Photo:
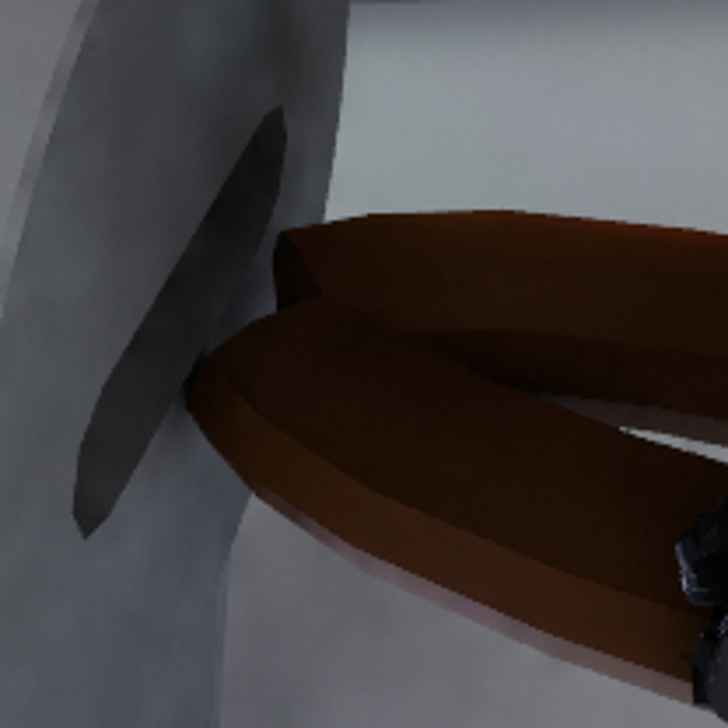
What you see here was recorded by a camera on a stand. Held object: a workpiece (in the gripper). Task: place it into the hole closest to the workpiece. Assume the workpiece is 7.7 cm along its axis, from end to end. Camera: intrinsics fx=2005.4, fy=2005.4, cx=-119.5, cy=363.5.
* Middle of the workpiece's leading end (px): (229, 329)
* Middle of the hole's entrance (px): (189, 308)
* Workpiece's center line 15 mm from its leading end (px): (453, 386)
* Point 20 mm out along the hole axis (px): (513, 385)
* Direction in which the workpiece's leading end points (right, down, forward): [-0.88, -0.25, 0.42]
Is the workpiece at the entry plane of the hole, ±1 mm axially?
Yes
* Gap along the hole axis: 1 mm
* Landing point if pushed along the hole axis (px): (222, 327)
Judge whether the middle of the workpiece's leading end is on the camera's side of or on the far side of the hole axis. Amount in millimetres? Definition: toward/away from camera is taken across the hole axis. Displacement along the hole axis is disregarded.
9 mm to the far side
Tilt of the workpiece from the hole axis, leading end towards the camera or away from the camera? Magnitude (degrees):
1° away
